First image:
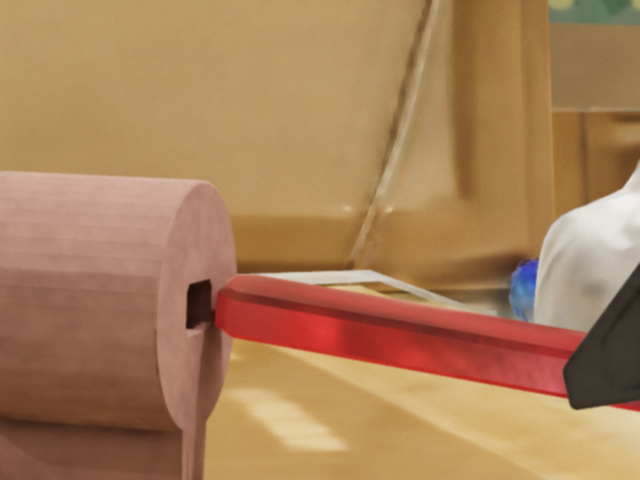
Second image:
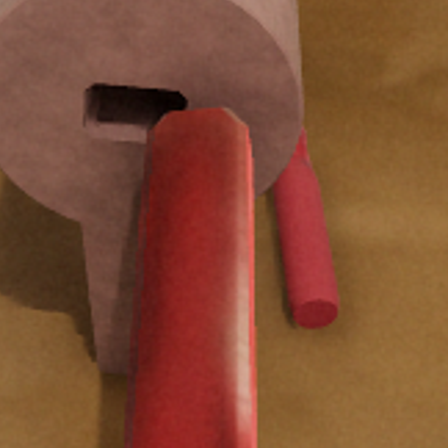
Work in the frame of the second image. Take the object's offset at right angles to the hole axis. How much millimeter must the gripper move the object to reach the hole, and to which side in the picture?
14 mm to the left
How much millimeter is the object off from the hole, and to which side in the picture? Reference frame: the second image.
14 mm to the right
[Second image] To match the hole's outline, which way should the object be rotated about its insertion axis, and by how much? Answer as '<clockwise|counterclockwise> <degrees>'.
clockwise 12
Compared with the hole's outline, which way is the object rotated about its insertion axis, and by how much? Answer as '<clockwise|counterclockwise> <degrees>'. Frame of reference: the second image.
counterclockwise 12
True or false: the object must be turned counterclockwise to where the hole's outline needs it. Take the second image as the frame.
False
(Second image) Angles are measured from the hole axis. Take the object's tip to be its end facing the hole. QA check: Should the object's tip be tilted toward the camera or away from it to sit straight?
The tip should be tilted 7° away from the camera.
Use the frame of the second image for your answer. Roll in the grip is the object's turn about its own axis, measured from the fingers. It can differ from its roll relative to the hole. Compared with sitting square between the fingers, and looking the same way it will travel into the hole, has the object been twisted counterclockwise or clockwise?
counterclockwise
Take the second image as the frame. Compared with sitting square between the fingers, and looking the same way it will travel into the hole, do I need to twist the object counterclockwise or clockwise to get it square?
clockwise
